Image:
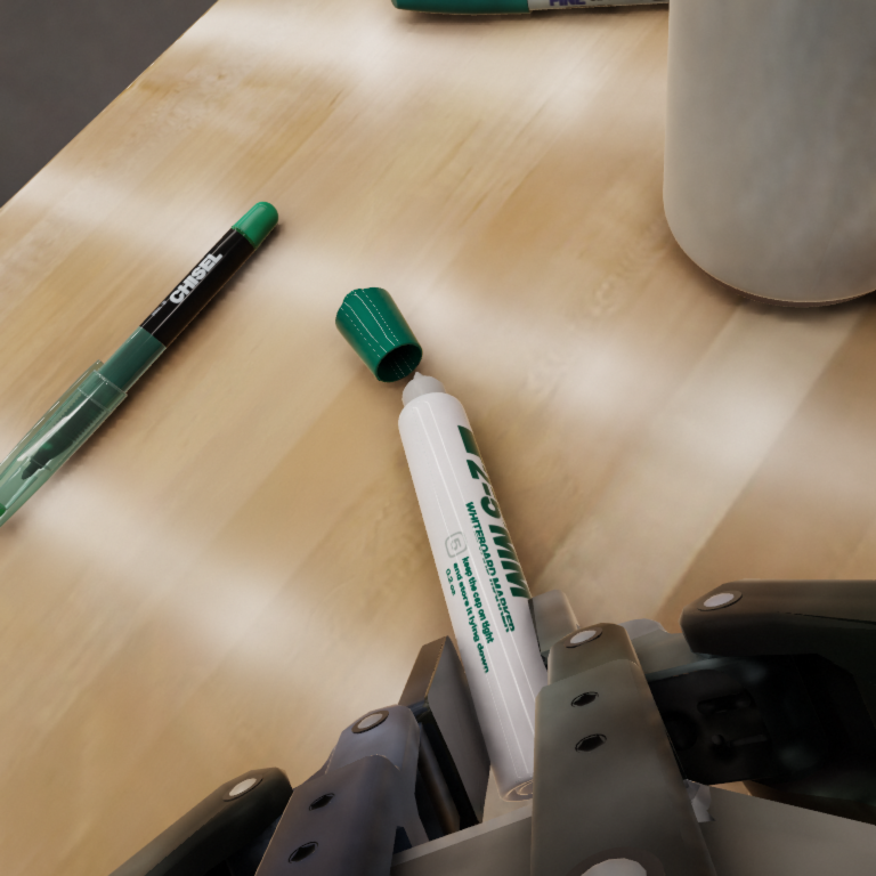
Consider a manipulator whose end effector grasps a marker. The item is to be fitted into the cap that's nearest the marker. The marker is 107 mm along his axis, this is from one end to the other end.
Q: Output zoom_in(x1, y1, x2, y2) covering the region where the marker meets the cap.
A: zoom_in(320, 300, 520, 500)
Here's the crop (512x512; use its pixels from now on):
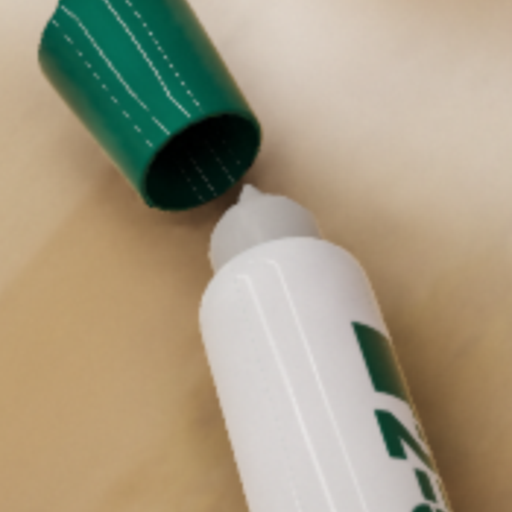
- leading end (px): (247, 187)
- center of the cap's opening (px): (202, 162)
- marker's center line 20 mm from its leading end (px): (291, 327)
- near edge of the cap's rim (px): (180, 131)
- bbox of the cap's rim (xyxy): [145, 114, 258, 208]
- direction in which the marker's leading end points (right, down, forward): [-0.24, -0.75, 0.62]
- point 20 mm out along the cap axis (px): (295, 296)

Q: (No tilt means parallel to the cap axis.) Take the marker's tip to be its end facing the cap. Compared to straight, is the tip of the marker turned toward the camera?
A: No

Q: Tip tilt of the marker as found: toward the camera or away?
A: As found, the tip is tilted 12° away from the camera.

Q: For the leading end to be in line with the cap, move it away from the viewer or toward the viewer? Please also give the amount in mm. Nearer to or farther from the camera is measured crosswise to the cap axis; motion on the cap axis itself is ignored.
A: 1.3 mm toward

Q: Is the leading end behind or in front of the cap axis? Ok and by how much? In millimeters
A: 1.3 mm behind

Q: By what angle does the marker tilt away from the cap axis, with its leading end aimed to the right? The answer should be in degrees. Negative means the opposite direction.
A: 13

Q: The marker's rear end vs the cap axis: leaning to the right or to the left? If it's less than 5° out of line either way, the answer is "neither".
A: left

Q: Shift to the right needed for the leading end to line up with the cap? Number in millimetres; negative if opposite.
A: -2.4
